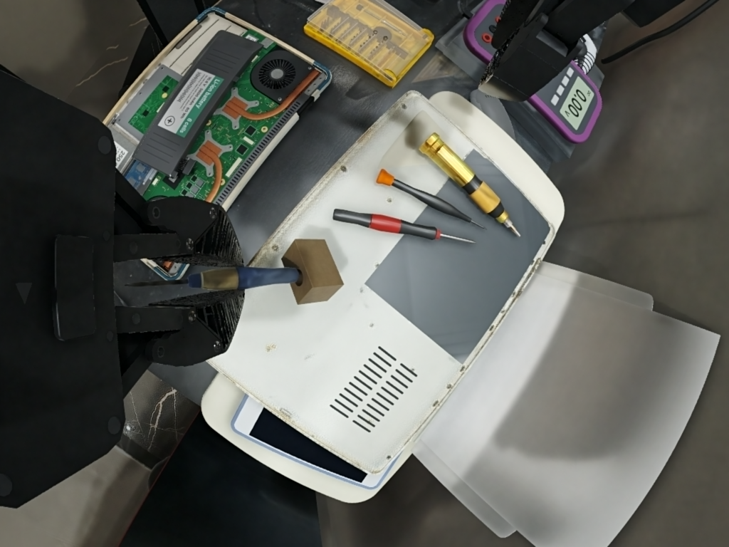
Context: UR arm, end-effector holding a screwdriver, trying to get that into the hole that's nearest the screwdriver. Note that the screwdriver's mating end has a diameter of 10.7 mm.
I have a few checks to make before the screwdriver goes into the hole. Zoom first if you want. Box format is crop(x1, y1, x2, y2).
crop(220, 220, 320, 320)
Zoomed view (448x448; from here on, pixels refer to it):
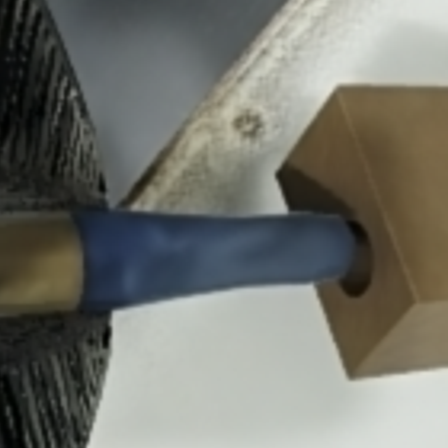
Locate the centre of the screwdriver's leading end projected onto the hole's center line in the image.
(341, 259)
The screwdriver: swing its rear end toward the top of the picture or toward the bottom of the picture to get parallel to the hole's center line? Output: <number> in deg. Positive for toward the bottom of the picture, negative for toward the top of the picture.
0
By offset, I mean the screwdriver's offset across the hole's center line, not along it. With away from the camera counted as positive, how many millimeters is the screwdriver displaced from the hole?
-2.4 mm
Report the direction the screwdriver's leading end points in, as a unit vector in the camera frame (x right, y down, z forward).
[0.75, -0.05, 0.66]
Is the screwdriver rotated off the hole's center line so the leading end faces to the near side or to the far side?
Near side
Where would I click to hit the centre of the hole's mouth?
(352, 258)
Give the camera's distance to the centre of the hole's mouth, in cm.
22.4 cm
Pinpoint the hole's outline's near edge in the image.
(373, 257)
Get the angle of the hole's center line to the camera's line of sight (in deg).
58
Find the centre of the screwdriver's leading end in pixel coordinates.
(348, 245)
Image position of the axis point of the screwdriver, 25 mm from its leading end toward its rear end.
(195, 254)
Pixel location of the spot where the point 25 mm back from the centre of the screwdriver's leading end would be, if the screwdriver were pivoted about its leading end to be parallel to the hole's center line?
(198, 255)
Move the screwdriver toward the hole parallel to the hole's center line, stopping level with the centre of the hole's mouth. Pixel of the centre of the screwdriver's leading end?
(359, 245)
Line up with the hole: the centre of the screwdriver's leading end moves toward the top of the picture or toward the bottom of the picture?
Down
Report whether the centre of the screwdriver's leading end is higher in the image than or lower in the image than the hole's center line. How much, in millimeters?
1.9 mm higher
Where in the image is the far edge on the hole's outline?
(332, 259)
